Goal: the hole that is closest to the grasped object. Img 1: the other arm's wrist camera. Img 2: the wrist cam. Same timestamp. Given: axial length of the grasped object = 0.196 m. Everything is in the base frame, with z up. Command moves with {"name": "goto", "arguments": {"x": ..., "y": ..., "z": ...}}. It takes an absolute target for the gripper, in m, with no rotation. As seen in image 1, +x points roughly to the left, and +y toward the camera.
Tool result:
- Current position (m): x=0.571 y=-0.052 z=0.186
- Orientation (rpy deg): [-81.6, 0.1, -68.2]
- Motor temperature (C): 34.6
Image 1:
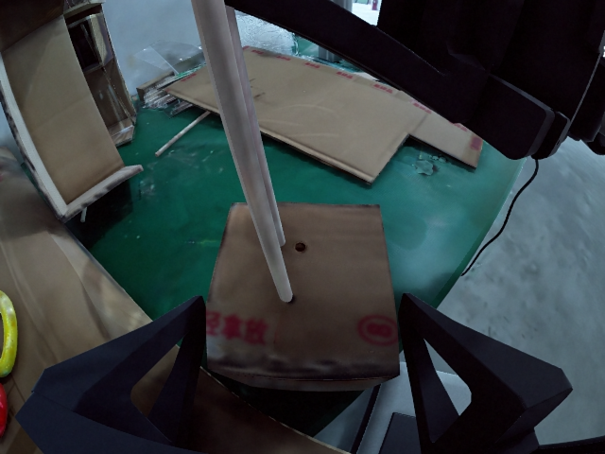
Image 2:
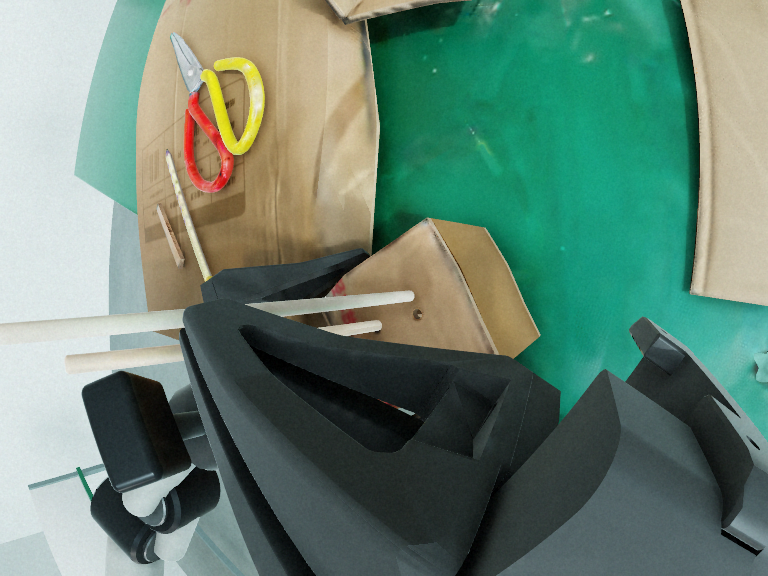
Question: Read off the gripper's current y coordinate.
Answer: -0.052
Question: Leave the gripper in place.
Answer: {"name": "goto", "arguments": {"x": 0.571, "y": -0.052, "z": 0.186}}
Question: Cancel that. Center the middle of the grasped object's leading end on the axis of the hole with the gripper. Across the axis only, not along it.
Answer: {"name": "goto", "arguments": {"x": 0.563, "y": -0.049, "z": 0.186}}
